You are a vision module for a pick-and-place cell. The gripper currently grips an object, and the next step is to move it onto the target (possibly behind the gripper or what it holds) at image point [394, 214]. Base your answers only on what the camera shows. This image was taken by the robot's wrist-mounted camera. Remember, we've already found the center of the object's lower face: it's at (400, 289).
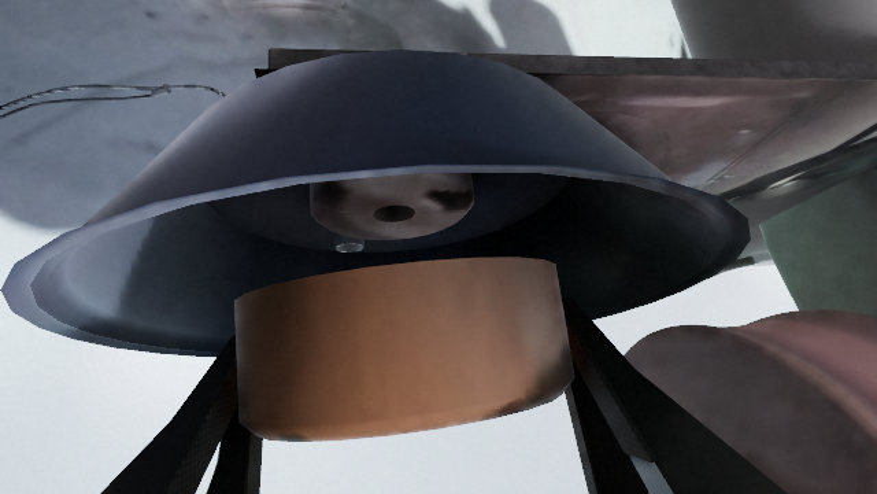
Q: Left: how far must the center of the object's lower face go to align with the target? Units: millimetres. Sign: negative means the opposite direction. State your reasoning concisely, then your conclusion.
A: Leading end at (400, 289), target at (394, 214)
Gap along the axis ≈ 27.5 mm
Pushed straight on, it lands at (393, 205)
Its miss has a component of 0.2 px left
Scale that way ≈ 3.09 px/mm
Offset = 0.2 / 3.09 = 0.1 mm
=> -0.1
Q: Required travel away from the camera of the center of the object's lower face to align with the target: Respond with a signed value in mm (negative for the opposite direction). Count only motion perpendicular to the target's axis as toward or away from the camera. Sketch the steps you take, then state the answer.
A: Leading end at (400, 289), target at (394, 214)
Gap along the axis ≈ 27.5 mm
Pushed straight on, it lands at (393, 205)
Its miss has a component of 8.5 px closer to the camera
Scale that way ≈ 1.24 px/mm
Offset = 8.5 / 1.24 = 6.9 mm
=> 6.9
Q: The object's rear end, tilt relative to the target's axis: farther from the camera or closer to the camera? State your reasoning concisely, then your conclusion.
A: If it were straight, the object would be seen about 76° from end-on
It's seen about 83° from end-on
Its rear end leans 83 - 76 = 7° farther from the camera, so its leading end points closer to the camera
=> farther
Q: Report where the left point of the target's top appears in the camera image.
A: (314, 220)
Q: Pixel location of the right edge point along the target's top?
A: (472, 208)
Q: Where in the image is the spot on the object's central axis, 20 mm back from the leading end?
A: (407, 357)
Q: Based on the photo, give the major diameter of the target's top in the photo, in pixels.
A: 158
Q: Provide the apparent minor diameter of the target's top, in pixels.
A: 63
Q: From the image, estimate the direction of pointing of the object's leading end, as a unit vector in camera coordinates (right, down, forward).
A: [-0.12, -0.97, 0.19]
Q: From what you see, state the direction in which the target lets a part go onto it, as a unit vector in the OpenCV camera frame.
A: [-0.10, -0.94, 0.32]
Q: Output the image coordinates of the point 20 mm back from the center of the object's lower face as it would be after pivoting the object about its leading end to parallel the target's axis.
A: (405, 357)
